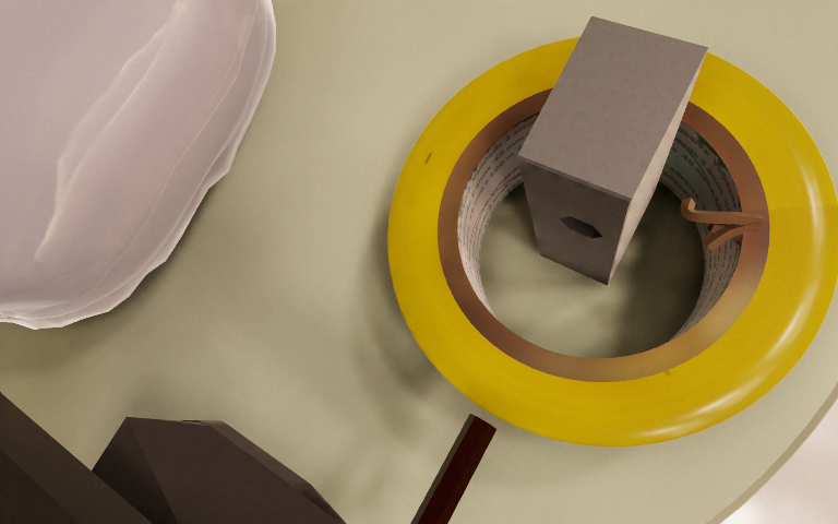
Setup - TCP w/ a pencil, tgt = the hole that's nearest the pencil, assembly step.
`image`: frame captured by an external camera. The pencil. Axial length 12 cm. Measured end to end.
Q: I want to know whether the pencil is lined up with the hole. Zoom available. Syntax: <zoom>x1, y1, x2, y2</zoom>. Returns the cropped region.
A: <zoom>240, 54, 710, 524</zoom>
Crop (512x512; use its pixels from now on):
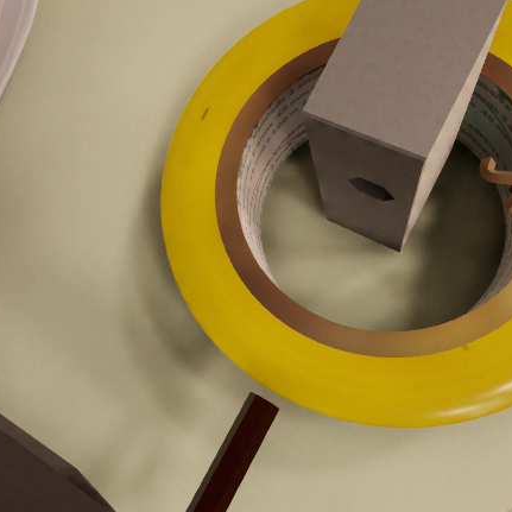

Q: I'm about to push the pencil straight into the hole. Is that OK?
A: Not yet. Swing the pencil's tail end 9.5° to the far side, pivoting on its leading end. Then slide it straight in.

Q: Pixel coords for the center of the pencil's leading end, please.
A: (265, 399)

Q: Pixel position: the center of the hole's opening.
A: (371, 189)

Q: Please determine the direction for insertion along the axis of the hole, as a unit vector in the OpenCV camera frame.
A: [0.47, -0.88, 0.09]

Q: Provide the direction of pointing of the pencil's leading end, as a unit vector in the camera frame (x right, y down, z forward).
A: [0.51, -0.83, 0.25]

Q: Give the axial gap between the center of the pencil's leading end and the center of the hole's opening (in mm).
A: 55 mm

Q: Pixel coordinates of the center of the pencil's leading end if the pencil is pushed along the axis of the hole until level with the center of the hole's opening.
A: (372, 190)
